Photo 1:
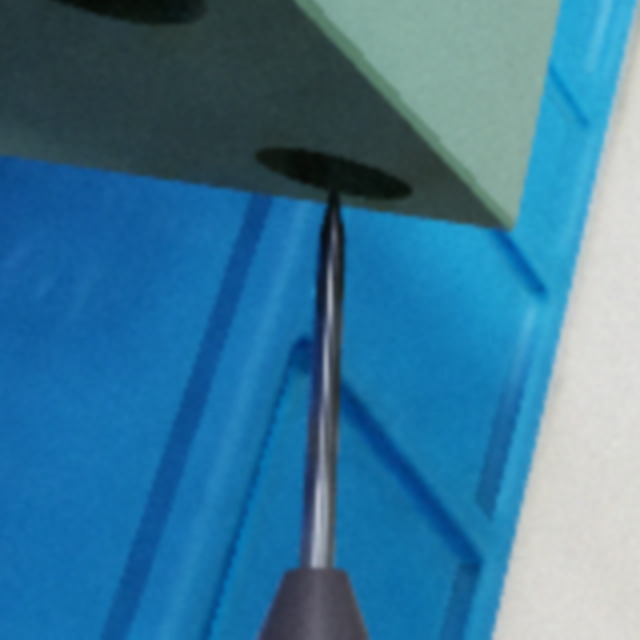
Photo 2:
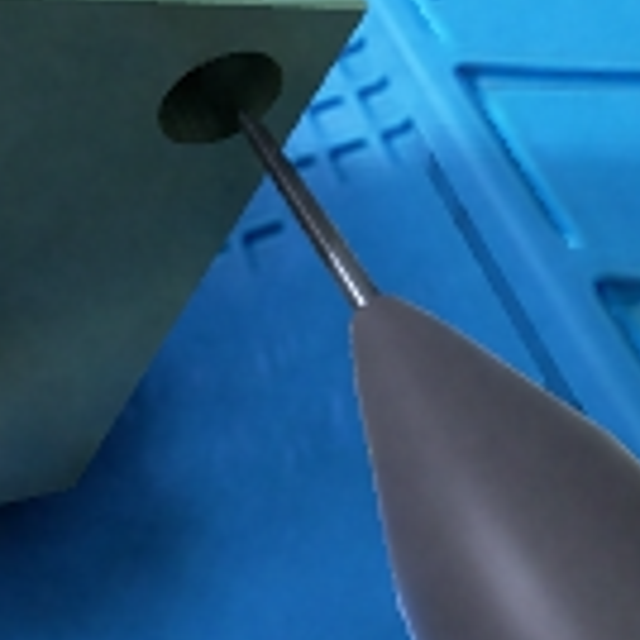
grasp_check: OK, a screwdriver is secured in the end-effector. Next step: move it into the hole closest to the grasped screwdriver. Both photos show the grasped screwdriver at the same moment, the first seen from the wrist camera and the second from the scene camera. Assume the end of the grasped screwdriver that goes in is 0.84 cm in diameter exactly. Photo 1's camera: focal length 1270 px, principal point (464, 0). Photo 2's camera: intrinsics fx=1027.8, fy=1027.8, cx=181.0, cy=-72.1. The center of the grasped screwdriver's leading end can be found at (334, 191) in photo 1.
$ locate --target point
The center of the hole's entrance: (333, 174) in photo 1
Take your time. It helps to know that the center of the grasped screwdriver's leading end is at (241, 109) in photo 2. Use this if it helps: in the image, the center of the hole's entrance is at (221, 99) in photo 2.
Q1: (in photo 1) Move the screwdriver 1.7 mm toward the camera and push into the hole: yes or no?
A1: No. Swing the screwdriver's tail end 11° left and 16° away from the camera, pivoting on its leading end. Then make that move, and slide it straight in.

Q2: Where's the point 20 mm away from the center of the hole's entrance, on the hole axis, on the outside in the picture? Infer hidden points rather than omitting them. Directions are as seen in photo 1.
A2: (250, 495)

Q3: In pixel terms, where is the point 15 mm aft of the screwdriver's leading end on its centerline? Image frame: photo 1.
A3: (323, 418)

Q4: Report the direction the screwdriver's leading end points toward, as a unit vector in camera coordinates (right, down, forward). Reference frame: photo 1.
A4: [-0.02, -0.81, 0.58]

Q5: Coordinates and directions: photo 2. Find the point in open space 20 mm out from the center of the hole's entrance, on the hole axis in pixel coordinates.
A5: (339, 328)

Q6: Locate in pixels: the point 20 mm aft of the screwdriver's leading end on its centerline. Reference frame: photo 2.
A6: (352, 278)

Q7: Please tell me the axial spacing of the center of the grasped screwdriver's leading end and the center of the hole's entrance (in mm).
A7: 0.7 mm

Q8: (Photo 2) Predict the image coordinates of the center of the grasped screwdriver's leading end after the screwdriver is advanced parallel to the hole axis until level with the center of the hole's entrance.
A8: (237, 102)

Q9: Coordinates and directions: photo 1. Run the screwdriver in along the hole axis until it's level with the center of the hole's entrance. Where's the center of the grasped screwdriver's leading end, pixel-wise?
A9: (336, 181)

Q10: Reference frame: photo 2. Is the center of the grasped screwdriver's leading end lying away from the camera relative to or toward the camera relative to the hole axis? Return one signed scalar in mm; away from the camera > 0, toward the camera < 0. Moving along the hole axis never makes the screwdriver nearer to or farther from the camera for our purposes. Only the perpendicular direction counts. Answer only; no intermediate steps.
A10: 1.4

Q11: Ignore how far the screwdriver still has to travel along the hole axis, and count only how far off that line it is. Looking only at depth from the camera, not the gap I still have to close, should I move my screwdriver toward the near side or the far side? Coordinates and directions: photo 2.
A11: Toward the near side.
